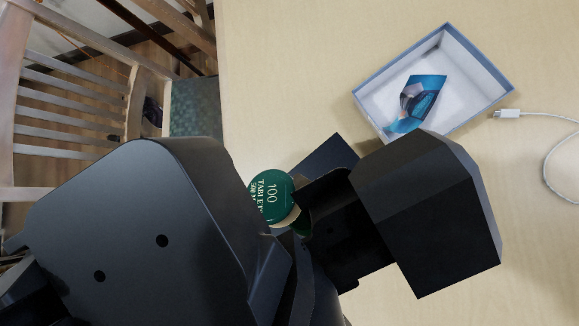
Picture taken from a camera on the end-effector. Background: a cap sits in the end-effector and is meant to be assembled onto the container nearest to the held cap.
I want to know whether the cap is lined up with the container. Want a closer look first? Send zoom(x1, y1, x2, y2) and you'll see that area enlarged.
zoom(220, 140, 350, 270)
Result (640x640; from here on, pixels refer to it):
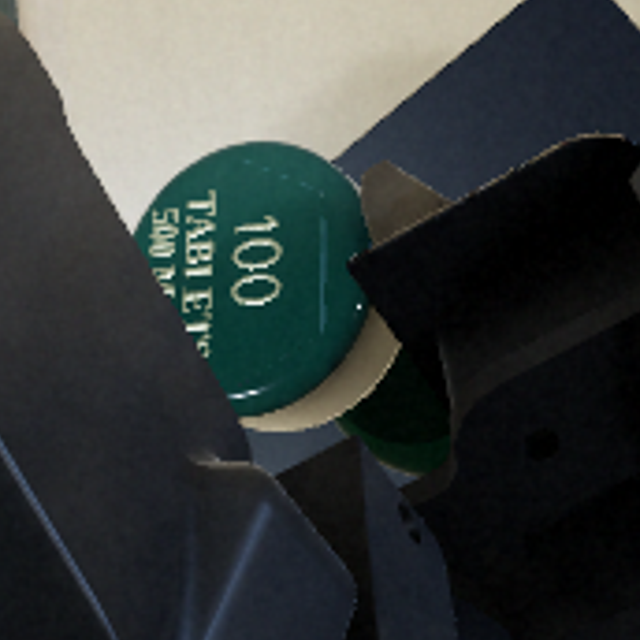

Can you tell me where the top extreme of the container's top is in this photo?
(404, 260)

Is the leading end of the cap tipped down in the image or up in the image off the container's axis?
down

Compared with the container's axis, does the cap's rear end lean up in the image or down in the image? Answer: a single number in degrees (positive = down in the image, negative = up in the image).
-14

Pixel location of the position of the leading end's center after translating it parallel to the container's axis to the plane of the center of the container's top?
(345, 294)

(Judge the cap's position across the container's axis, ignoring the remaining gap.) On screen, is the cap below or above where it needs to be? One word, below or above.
above

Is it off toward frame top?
Yes

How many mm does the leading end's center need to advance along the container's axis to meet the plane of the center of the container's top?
Unclear from nearly end-on: probably 15 to 38 mm. A side view would settle it.

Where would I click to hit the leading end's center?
(290, 299)

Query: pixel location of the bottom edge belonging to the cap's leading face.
(275, 432)

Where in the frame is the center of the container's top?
(405, 352)

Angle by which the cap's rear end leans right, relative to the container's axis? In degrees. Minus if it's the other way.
-7

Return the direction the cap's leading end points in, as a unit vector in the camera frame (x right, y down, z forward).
[0.37, 0.34, 0.86]

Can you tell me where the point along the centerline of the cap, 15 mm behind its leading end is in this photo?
(246, 275)

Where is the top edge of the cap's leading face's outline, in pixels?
(303, 174)
